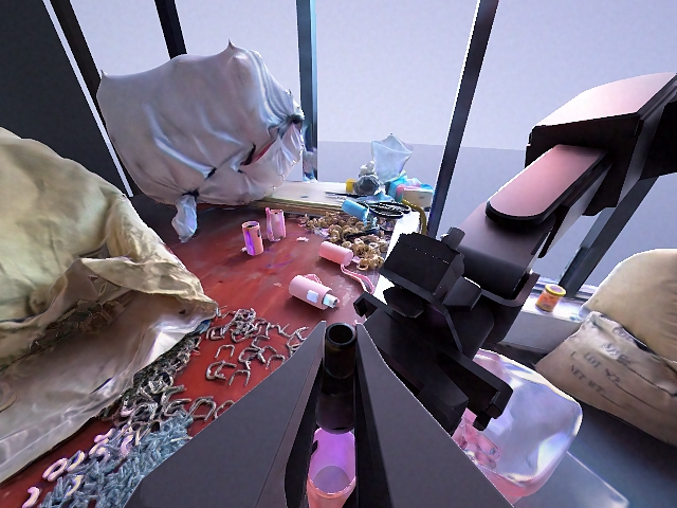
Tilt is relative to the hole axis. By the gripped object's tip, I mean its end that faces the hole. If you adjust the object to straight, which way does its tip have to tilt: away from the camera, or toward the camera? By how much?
Away from the camera, 3 degrees
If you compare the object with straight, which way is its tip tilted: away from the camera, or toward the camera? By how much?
Toward the camera, 3 degrees
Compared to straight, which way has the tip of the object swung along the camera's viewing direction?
Toward the camera
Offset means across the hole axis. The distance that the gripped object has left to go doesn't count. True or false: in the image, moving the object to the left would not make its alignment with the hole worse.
True
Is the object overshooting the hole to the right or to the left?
right
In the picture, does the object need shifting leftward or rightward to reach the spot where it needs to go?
It needs shifting leftward.
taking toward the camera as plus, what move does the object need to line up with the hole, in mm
+13 mm
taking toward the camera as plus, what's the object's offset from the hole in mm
-13 mm
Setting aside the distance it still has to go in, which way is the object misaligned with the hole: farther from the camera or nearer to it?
Farther
